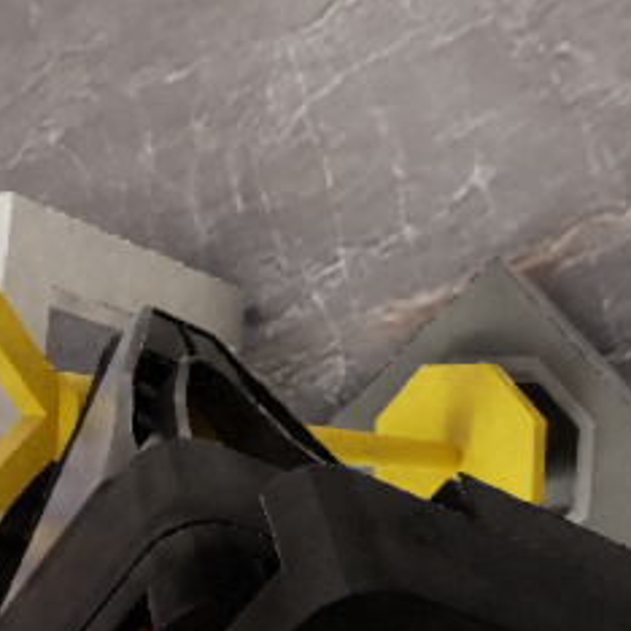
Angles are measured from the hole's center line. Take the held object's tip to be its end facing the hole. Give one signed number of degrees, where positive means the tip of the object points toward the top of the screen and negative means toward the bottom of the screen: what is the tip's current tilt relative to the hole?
5.2
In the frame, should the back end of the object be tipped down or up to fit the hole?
up
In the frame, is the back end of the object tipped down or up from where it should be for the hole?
down
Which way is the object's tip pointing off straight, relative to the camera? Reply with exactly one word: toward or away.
toward
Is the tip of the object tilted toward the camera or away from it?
toward
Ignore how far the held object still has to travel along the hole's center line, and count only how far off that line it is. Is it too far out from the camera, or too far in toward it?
Too far out from the camera, 3 mm.
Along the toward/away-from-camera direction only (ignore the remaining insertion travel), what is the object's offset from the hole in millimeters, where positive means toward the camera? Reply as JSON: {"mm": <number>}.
{"mm": -3}
